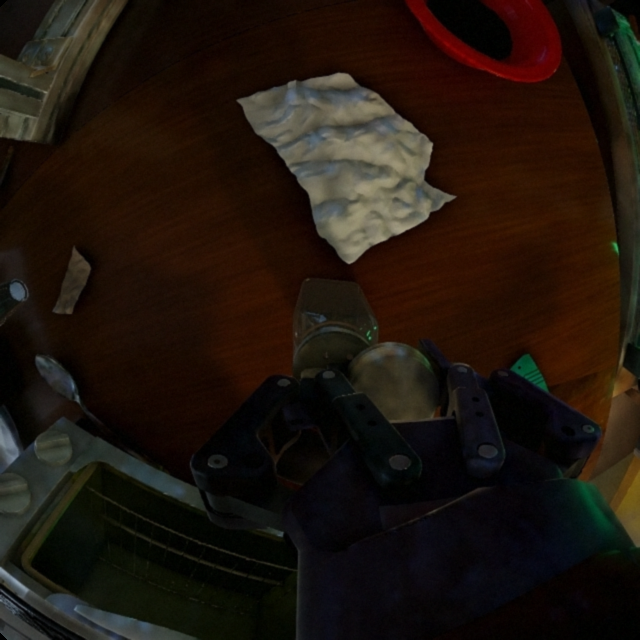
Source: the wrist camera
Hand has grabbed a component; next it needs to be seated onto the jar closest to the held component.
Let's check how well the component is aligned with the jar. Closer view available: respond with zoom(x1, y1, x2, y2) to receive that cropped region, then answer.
zoom(260, 210, 570, 520)
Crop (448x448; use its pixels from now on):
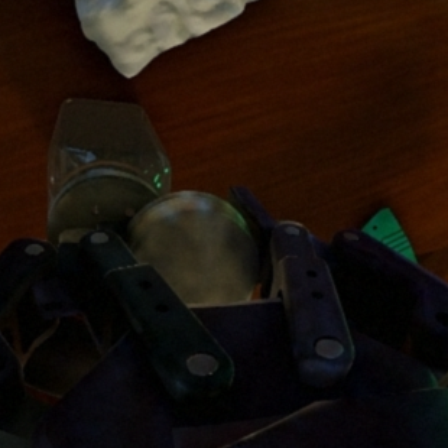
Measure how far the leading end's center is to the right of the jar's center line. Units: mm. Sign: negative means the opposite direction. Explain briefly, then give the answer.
Leading end at [187, 258], jar at [110, 239]
Gap along the axis ≈ 2.5 mm
Pushed straight on, it lands at [185, 254]
Its miss has a component of 67.5 px right
Scale that way ≈ 3.09 px/mm
Offset = 67.5 / 3.09 = 21.8 mm
So: 21.8
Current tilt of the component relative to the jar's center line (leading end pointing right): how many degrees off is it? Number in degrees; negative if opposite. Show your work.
Leading end at [187, 258]
10 mm back along its center line: [194, 273]
If it were straight, that would be at [194, 274]
The difference has a component of 0.1 px left
At about 3.25 px/mm, that's 0.1 / 3.25 = 0.0 mm
Its tail end leans asin(0.0 / 10) = 0° that way
So: 0
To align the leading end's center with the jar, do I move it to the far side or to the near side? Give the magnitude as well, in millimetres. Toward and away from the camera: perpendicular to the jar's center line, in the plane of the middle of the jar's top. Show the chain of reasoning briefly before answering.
Leading end at [187, 258], jar at [110, 239]
Gap along the axis ≈ 2.5 mm
Pushed straight on, it lands at [185, 254]
Its miss has a component of 37.0 px to the far side
Scale that way ≈ 2.66 px/mm
Offset = 37.0 / 2.66 = 13.9 mm
So: Near side, 13.9 mm
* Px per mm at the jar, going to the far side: 2.8
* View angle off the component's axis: 31 deg
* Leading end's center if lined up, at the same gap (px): [111, 243]
